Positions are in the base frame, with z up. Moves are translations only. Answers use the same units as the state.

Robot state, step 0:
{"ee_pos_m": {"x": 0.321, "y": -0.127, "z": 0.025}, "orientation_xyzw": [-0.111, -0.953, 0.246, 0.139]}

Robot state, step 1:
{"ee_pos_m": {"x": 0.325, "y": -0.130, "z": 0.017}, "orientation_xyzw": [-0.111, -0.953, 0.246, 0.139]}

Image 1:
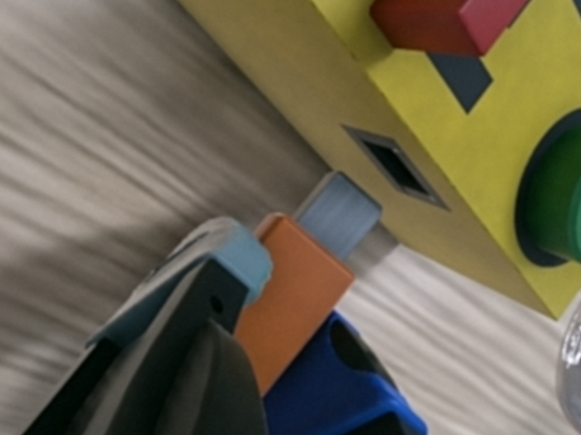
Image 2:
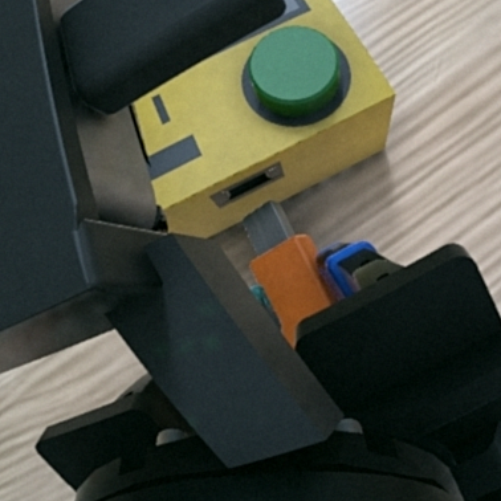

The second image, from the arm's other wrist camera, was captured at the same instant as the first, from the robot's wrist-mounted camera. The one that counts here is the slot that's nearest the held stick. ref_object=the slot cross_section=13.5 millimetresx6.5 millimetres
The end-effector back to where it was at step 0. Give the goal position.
{"x": 0.321, "y": -0.127, "z": 0.025}
